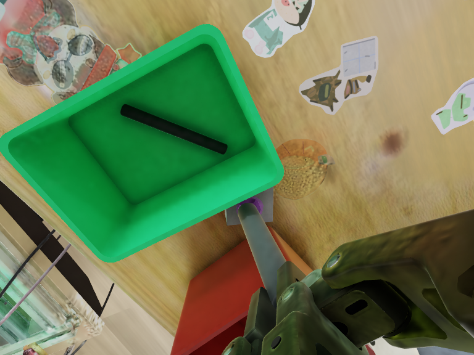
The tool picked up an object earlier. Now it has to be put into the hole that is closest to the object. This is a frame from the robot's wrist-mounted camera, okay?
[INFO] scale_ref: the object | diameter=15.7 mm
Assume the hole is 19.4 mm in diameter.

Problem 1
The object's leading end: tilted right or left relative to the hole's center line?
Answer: Left

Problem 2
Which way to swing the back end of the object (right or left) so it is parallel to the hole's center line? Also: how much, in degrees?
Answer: 4 degrees left
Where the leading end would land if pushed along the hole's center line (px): (244, 202)
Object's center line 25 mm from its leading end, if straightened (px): (252, 228)
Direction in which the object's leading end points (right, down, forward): [-0.15, -0.28, 0.95]
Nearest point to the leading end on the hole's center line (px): (252, 217)
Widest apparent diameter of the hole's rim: 23 px
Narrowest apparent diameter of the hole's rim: 20 px
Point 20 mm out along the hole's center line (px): (253, 220)
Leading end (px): (247, 211)
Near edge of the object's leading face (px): (244, 202)
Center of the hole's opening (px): (249, 208)

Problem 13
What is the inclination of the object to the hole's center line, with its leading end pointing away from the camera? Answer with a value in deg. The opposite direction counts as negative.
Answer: 6

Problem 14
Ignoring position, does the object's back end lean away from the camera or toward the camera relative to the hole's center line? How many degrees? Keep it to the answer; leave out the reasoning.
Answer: 6 degrees toward
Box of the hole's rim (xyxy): [238, 198, 260, 218]

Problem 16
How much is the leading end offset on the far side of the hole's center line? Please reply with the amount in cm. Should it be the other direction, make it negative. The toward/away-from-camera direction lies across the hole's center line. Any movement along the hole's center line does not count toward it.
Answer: -0.7
